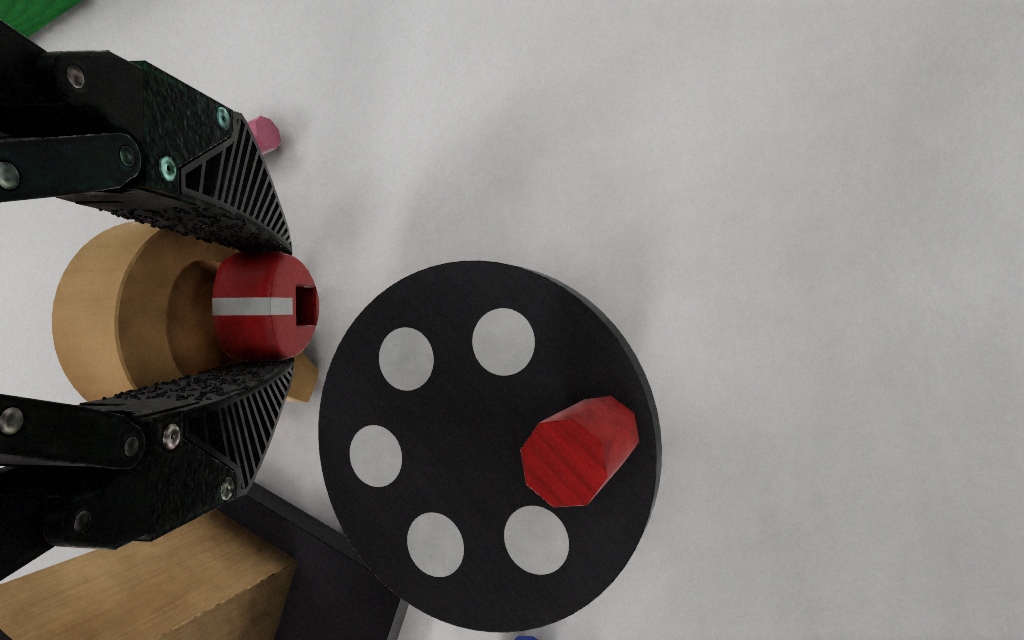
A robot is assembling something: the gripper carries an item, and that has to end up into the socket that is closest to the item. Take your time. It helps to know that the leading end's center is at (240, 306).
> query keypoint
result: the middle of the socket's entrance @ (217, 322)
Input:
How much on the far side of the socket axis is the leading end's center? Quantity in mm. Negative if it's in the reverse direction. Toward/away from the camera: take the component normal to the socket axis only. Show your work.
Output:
Leading end at (240, 306), socket at (217, 322)
Gap along the axis ≈ 6.4 mm
Pushed straight in, it lands at (224, 306)
Its miss has a component of 7.5 px further from the camera
Scale that way ≈ 2.6 px/mm
Offset = 7.5 / 2.6 = 2.9 mm
So: 2.9
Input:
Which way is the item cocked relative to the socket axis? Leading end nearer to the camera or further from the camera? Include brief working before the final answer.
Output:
Leading end at (240, 306)
10 mm back along its center line: (270, 306)
If it were straight, that would be at (265, 306)
The difference has a component of 5.7 px further from the camera
At about 2.41 px/mm, that's 5.7 / 2.41 = 2.4 mm
Its tail end leans asin(2.4 / 10) = 14° that way, so its leading end points nearer to the camera
So: nearer
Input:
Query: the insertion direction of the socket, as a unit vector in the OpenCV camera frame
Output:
[-0.93, -0.01, 0.37]
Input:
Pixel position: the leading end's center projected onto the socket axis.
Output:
(233, 322)
